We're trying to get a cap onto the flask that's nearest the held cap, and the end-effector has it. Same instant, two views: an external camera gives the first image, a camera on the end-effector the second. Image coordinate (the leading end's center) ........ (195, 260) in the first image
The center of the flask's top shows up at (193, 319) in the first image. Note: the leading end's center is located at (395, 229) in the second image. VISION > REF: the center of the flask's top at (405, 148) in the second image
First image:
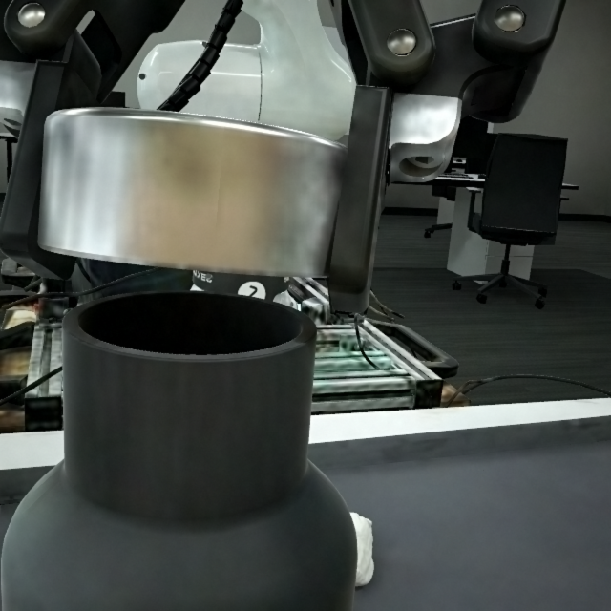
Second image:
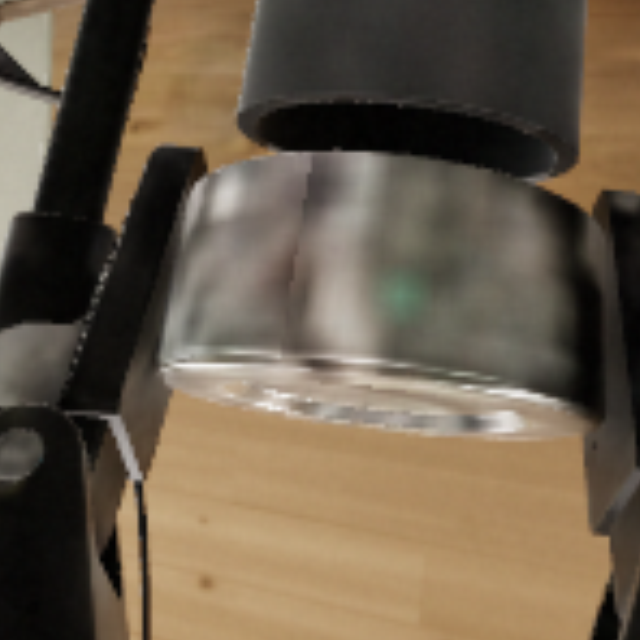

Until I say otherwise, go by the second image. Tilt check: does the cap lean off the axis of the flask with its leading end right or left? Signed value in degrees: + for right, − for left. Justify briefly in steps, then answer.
Leading end at (395, 229)
20 mm back along its center line: (379, 380)
If it were straight, that would be at (377, 382)
The difference has a component of 1.5 px right
At about 7.8 px/mm, that's 1.5 / 7.8 = 0.2 mm
Its tail end leans asin(0.2 / 20) = 1° that way, so its leading end points left
Final answer: -1
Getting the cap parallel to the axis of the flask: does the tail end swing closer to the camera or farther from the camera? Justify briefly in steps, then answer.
If it were straight, the cap would be seen about 81° from end-on
It's seen about 73° from end-on
Its tail end leans 81 - 73 = 8° closer to the camera, so its leading end points farther from the camera
Final answer: Farther
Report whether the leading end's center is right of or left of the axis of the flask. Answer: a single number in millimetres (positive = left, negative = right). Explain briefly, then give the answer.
Leading end at (395, 229), flask at (405, 148)
Gap along the axis ≈ 11.4 mm
Pushed straight on, it lands at (404, 148)
Its miss has a component of 0.6 px left
Scale that way ≈ 7.08 px/mm
Offset = 0.6 / 7.08 = 0.1 mm
Final answer: 0.1
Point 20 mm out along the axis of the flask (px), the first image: (196, 215)
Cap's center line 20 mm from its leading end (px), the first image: (204, 154)
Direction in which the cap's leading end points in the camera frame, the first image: [-0.10, 0.99, 0.10]
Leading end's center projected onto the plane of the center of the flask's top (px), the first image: (193, 318)
